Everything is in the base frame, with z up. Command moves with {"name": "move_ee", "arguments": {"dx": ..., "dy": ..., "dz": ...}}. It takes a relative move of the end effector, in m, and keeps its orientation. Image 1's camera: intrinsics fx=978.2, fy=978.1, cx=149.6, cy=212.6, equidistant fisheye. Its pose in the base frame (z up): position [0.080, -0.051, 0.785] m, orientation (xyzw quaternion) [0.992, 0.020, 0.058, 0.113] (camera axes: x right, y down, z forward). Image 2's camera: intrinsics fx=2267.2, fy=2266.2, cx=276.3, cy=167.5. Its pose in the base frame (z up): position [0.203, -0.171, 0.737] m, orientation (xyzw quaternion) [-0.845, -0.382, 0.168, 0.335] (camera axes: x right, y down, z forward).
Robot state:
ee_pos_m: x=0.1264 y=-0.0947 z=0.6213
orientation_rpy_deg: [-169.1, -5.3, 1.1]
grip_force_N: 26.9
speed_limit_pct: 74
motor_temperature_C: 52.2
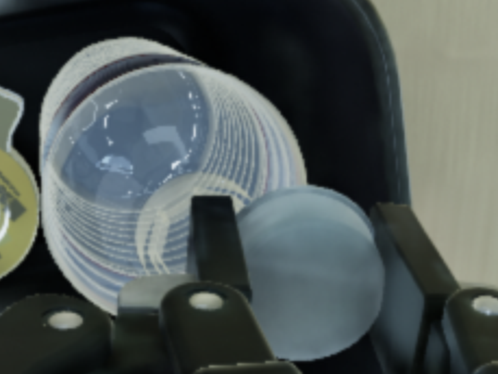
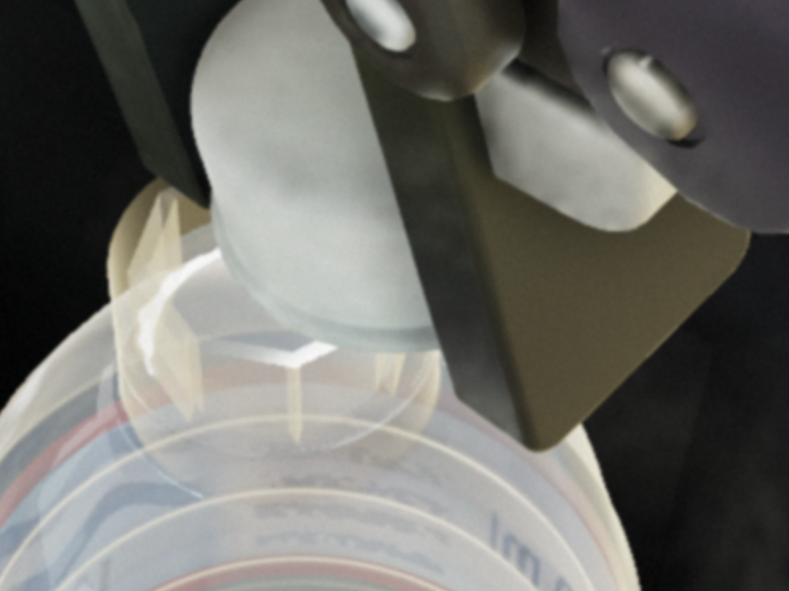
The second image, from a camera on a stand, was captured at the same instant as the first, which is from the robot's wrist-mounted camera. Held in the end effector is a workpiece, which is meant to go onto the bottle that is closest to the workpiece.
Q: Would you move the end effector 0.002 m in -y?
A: {"name": "move_ee", "arguments": {"dx": 0.0000, "dy": -0.0020, "dz": 0.0000}}
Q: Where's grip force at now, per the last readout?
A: 26.9 N
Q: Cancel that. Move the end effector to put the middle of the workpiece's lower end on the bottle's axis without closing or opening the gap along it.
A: {"name": "move_ee", "arguments": {"dx": -0.0128, "dy": -0.0030, "dz": 0.0000}}
